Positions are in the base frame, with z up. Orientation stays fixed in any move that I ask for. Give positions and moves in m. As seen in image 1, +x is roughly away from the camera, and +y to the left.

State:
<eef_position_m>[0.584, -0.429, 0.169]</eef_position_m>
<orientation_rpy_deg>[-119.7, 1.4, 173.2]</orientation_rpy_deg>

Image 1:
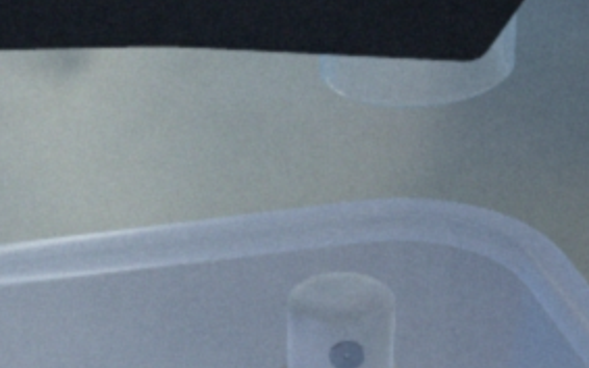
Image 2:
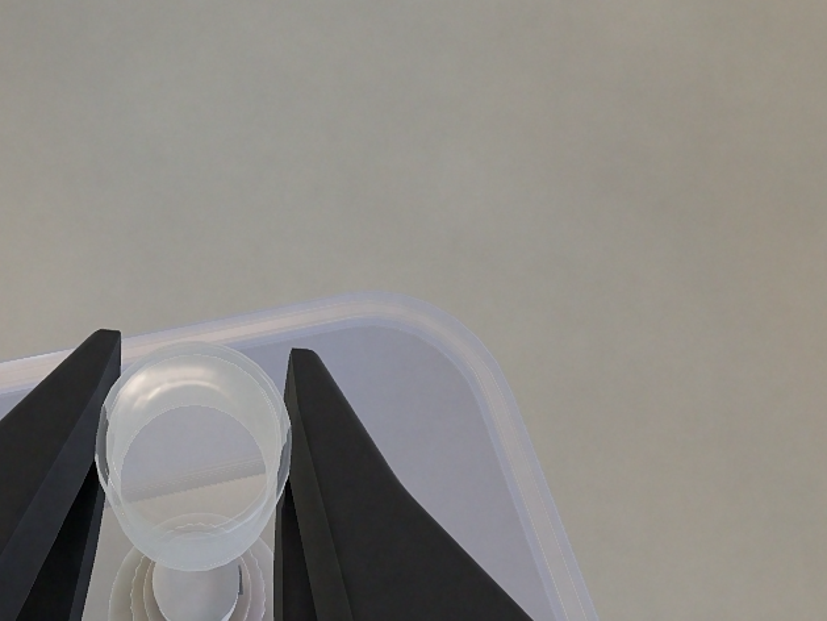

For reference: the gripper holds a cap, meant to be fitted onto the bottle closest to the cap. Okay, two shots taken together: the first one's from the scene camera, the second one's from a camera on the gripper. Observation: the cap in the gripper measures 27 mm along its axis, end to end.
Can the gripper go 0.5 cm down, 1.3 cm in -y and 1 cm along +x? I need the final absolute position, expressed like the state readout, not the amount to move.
[0.594, -0.442, 0.164]
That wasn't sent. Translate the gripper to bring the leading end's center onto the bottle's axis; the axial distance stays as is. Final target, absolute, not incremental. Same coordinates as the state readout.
[0.584, -0.421, 0.169]
